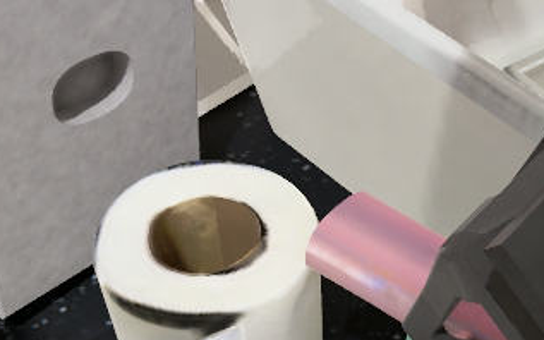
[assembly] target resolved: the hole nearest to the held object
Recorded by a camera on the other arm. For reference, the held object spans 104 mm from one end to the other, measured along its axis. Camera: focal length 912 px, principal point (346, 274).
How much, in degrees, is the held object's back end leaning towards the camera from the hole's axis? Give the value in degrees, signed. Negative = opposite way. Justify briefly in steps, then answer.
If it were straight, the held object would be seen about 64° from end-on
It's seen about 67° from end-on
Its back end leans 67 - 64 = 3° farther from the camera, so its leading end points closer to the camera
So: -3

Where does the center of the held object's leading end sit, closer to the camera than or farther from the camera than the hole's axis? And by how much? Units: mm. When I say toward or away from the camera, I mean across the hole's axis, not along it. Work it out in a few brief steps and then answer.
Leading end at (337, 228), hole at (94, 88)
Gap along the axis ≈ 124.4 mm
Pushed straight in, it lands at (95, 76)
Its miss has a component of 5.5 px closer to the camera
Scale that way ≈ 1.86 px/mm
Offset = 5.5 / 1.86 = 3.0 mm
So: 3.0 mm closer

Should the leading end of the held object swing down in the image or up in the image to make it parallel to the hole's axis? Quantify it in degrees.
2° up

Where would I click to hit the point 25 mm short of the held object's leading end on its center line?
(398, 264)

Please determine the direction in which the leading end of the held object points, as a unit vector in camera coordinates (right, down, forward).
[-0.80, -0.48, 0.36]

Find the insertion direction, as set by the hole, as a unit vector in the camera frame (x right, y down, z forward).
[-0.76, -0.50, 0.41]

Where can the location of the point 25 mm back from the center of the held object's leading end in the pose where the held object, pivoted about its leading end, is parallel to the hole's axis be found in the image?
(395, 265)

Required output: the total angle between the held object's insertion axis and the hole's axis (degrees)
4
